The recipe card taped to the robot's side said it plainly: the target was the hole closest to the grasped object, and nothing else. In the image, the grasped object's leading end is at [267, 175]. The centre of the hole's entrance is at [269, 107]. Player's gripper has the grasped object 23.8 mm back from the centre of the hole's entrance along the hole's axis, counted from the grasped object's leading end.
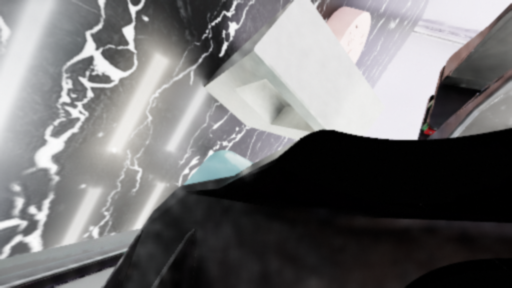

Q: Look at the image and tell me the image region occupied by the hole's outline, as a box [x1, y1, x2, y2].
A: [233, 78, 317, 133]

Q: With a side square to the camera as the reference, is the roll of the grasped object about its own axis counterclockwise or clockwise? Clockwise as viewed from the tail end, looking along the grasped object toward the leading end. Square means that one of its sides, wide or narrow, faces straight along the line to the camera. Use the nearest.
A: Clockwise

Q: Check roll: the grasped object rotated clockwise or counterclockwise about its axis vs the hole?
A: Clockwise

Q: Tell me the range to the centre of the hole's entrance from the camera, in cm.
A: 9.3 cm

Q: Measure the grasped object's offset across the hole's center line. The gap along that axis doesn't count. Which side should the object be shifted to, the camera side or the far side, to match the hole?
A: The far side, 20.0 mm.

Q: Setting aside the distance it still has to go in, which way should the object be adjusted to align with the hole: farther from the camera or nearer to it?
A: Farther

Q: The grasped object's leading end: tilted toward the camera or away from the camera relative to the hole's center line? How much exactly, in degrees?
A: 5 degrees away

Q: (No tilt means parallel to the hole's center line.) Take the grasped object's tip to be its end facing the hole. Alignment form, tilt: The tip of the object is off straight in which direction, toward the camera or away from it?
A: The tip is off straight by 5° away from the camera.

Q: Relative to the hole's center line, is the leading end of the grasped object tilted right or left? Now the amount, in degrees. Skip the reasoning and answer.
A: 1 degree right

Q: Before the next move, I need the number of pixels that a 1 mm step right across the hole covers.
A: 2.3

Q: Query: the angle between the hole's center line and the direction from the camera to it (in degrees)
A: 75

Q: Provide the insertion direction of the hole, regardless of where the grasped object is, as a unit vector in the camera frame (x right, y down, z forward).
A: [0.62, -0.78, 0.10]

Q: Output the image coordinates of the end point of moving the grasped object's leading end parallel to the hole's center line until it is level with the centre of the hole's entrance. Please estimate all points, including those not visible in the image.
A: [310, 120]
